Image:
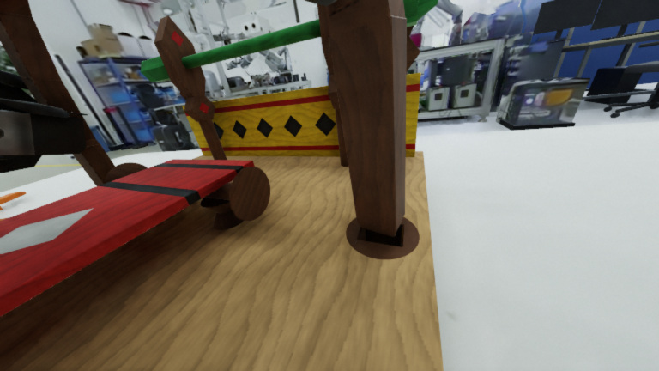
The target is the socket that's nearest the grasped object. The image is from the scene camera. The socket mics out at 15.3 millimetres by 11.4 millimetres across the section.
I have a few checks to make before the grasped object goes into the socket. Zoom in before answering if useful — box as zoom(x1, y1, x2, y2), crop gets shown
zoom(290, 80, 500, 290)
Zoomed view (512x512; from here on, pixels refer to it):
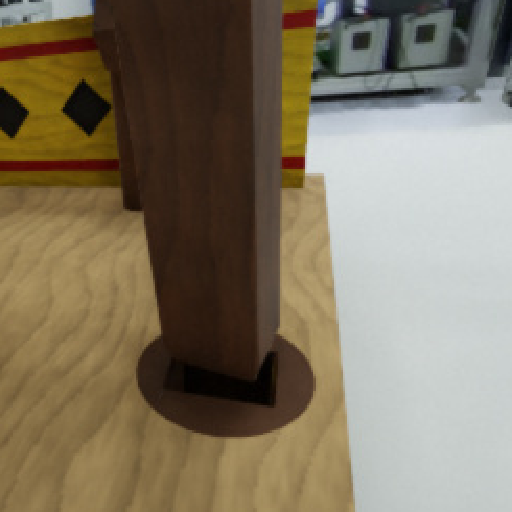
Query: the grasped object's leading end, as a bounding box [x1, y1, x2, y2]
[171, 325, 274, 386]
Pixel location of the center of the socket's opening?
(221, 369)
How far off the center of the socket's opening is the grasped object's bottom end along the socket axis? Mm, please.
3.4 mm
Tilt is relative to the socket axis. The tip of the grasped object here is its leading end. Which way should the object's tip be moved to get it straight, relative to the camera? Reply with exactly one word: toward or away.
toward
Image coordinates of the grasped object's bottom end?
(222, 353)
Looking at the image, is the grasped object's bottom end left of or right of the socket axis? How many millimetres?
0.1 mm right
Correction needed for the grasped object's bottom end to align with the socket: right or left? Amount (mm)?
0.1 mm left
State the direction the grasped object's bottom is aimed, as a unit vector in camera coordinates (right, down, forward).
[0.19, 0.84, 0.51]
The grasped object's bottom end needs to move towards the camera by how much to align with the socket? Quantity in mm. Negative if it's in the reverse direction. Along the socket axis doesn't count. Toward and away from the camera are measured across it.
0.0
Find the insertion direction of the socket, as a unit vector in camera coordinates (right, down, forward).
[0.12, 0.88, 0.45]
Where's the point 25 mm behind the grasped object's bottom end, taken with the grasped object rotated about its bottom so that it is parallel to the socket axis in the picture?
(221, 209)
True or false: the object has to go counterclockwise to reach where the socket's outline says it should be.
True.
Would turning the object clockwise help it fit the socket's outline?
No.
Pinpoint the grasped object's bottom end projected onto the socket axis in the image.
(221, 353)
